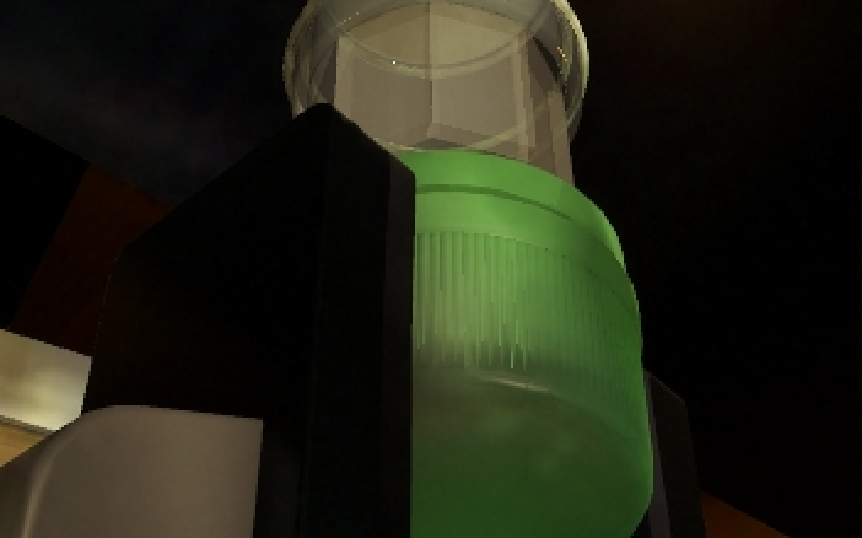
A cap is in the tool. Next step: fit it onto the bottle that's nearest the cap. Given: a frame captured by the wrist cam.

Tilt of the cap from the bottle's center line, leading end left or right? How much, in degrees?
0°
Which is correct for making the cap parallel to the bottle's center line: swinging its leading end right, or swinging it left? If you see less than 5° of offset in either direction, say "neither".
neither
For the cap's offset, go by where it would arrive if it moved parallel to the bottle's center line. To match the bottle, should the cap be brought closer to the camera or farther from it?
Farther
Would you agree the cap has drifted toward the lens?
Yes
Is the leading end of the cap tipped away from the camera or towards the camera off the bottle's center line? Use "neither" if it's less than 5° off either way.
neither
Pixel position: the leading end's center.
x=444, y=280
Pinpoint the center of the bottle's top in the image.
x=439, y=227
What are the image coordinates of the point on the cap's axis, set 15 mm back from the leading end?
x=446, y=458
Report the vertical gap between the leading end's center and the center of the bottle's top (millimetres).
8.5 mm
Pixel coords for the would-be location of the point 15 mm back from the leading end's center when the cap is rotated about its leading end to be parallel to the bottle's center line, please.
x=448, y=456
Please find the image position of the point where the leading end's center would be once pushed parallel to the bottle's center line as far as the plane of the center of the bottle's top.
x=442, y=197
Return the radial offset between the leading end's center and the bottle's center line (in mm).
3.1 mm
